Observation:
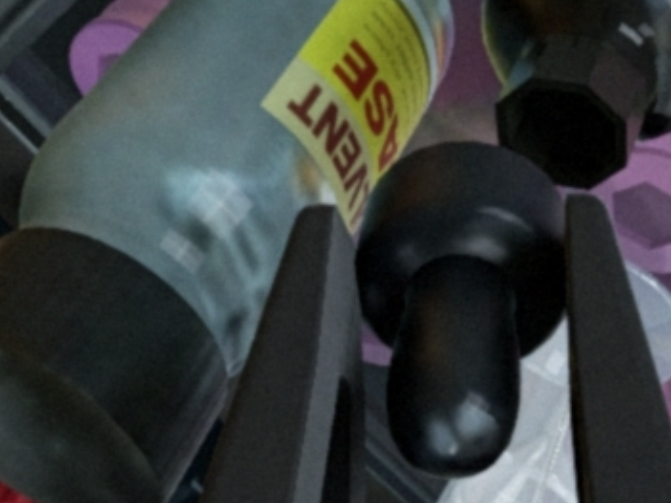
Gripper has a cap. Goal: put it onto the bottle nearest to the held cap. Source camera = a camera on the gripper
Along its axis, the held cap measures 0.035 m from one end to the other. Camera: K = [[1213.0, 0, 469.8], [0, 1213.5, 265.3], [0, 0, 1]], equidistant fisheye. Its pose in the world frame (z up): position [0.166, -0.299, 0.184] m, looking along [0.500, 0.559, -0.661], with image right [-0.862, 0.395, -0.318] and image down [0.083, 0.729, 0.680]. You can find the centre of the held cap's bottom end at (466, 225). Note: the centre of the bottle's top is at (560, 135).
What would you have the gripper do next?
Tilt the cap's rear end 12 deg to the left and 15 deg away from the viewer, pivoting on its leading end. Shift the cap 5 mm to the right. Then push it straight on.
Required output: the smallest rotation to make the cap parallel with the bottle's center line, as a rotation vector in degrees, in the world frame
[-3, 19, 0]
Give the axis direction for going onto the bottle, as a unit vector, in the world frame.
[0.00, 0.00, -1.00]
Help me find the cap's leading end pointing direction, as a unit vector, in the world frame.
[0.33, 0.05, -0.94]
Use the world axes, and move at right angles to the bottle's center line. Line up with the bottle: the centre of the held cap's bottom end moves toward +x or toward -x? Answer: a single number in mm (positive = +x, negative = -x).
-4
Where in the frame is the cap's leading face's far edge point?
(437, 303)
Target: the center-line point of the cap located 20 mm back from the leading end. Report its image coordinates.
(457, 343)
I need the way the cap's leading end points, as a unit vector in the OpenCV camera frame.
[0.04, -0.58, 0.82]
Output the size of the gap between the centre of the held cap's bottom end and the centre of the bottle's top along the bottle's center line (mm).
20
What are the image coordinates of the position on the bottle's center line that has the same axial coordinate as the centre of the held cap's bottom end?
(510, 247)
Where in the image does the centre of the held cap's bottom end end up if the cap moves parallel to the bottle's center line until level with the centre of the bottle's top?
(520, 115)
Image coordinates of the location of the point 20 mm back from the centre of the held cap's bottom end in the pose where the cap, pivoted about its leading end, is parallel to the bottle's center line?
(399, 362)
